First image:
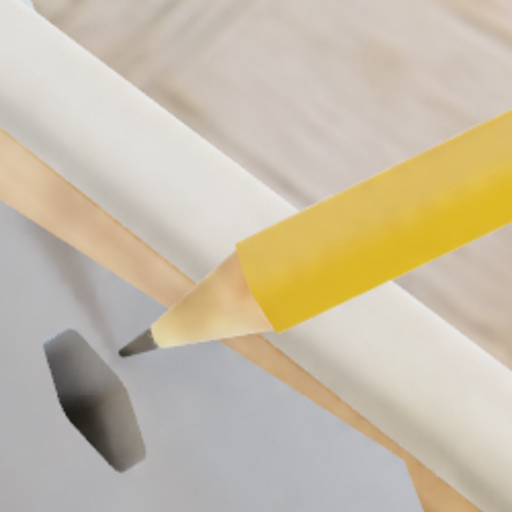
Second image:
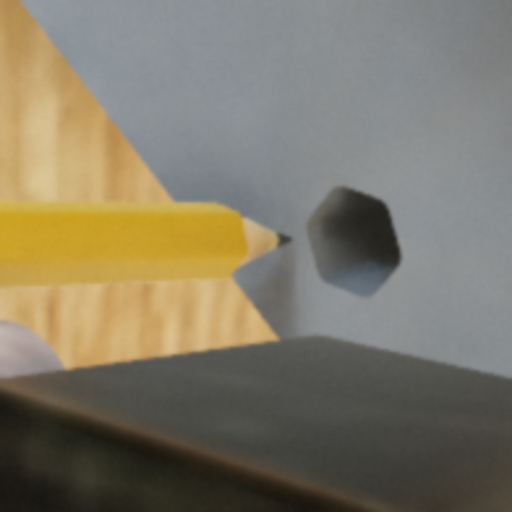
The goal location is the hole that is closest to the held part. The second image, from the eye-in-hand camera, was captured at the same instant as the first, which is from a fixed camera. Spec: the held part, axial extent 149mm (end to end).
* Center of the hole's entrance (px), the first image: (95, 399)
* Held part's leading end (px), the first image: (119, 354)
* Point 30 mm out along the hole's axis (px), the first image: (456, 184)
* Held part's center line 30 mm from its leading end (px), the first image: (485, 178)
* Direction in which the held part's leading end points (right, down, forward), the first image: [-0.89, 0.44, 0.14]
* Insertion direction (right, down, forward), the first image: [-0.84, 0.51, 0.21]
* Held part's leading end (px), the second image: (290, 239)
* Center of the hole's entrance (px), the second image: (352, 241)
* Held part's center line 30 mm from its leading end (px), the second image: (93, 243)
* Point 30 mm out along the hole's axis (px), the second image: (170, 279)
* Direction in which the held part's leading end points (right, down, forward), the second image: [0.71, 0.07, 0.70]
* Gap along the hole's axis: 0.000 m
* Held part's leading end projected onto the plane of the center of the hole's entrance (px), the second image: (291, 239)
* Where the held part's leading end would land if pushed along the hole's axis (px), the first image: (116, 356)
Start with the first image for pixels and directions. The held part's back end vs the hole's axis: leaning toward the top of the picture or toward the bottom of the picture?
Down
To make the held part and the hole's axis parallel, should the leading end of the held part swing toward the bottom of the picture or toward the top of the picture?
Down
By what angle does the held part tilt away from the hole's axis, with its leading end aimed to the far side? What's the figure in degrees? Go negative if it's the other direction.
-4
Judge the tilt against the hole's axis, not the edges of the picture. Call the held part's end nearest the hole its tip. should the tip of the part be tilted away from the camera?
yes
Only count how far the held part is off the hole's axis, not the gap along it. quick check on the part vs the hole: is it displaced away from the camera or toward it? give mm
away from the camera, 8 mm
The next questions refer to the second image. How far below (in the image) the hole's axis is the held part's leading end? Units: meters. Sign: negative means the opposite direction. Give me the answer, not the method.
-0.002
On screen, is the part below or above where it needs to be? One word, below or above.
above
